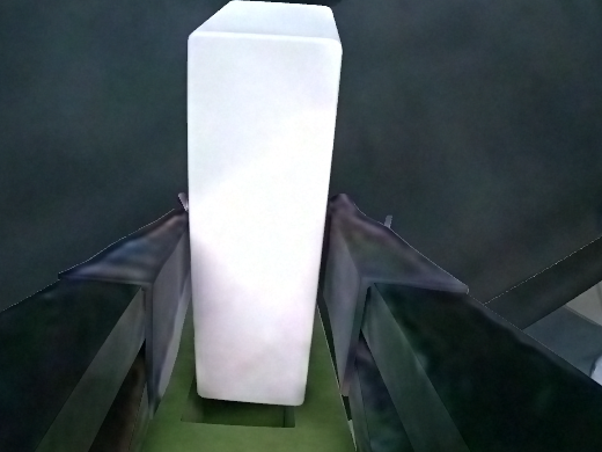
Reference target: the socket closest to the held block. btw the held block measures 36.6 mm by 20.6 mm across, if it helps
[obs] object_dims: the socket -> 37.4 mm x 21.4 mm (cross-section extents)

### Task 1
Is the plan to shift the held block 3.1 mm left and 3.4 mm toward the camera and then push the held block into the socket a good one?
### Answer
Not yet. Swing the held block's tail end 20° away from the camera, pivoting on its leading end. Twist it 3° counterclockwise, as seen from its tail end. Then make that move, and guide it straight in.
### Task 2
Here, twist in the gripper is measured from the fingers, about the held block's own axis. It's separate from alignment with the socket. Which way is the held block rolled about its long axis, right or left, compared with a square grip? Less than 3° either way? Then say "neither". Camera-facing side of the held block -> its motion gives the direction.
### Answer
left
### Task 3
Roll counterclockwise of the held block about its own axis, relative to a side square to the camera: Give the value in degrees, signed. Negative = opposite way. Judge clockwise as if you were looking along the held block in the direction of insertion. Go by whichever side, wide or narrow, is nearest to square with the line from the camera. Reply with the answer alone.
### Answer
-3
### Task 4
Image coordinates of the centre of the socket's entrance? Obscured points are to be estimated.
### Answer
(242, 381)
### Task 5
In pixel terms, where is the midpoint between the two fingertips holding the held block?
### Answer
(257, 215)
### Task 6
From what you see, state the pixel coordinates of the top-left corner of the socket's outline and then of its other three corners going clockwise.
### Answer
(203, 345), (288, 350), (295, 427), (180, 421)
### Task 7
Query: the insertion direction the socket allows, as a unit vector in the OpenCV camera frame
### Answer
[-0.05, 0.99, 0.10]
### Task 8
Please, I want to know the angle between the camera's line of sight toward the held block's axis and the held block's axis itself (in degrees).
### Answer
47°
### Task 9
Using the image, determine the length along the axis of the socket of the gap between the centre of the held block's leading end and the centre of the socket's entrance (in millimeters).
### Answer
8.4 mm
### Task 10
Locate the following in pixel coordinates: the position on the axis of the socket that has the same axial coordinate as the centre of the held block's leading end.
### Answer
(243, 346)
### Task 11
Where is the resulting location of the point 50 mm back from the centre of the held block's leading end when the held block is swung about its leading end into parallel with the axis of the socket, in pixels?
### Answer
(268, 107)
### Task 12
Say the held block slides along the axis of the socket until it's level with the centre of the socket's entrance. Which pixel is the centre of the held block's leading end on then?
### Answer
(256, 375)
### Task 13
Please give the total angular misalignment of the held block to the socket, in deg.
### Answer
20°
